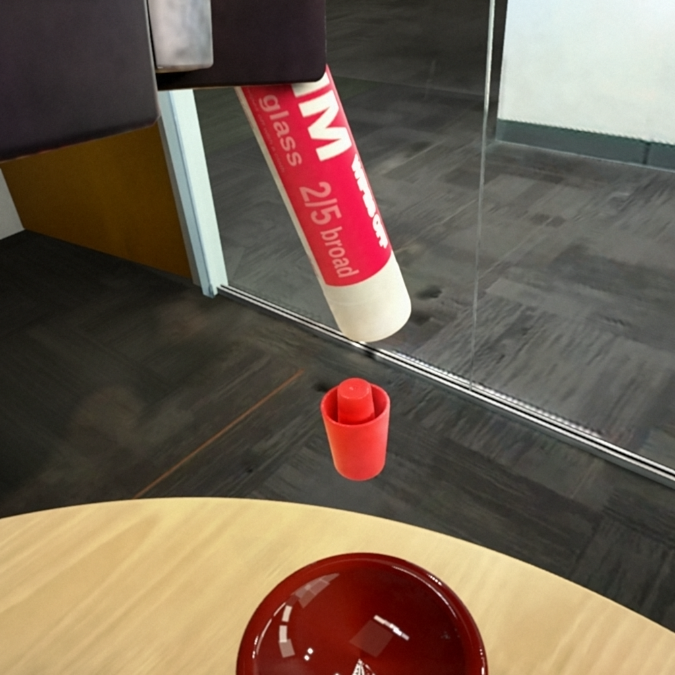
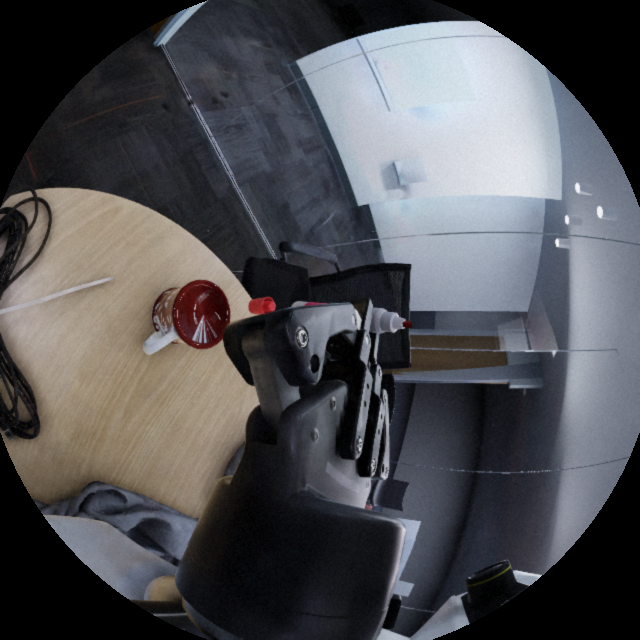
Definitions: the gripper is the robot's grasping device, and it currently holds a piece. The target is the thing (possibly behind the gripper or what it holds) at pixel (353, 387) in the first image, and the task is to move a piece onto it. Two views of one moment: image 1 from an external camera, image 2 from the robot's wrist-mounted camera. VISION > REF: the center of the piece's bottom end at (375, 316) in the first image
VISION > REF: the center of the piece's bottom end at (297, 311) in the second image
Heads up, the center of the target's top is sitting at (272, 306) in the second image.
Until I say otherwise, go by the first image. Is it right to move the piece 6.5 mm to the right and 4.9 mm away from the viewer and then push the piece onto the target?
No. That move goes the wrong way. Tilt the piece's tail end 15° to the right and 7° away from the viewer, pivoting on its leading end. Shift the piece 6.5 mm to the left and 4.9 mm away from the viewer. Then guide it straight on.
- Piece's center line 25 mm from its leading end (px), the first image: (342, 233)
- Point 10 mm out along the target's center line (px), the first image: (351, 358)
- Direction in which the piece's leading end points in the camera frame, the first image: [0.32, 0.70, 0.63]
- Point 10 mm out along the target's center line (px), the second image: (280, 305)
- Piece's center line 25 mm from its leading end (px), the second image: (315, 313)
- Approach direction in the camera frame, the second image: [-0.86, 0.00, 0.52]
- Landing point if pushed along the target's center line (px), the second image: (276, 311)
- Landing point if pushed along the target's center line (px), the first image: (378, 398)

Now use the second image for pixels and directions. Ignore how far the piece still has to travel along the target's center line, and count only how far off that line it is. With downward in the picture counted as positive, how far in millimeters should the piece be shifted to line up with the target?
-5.8 mm
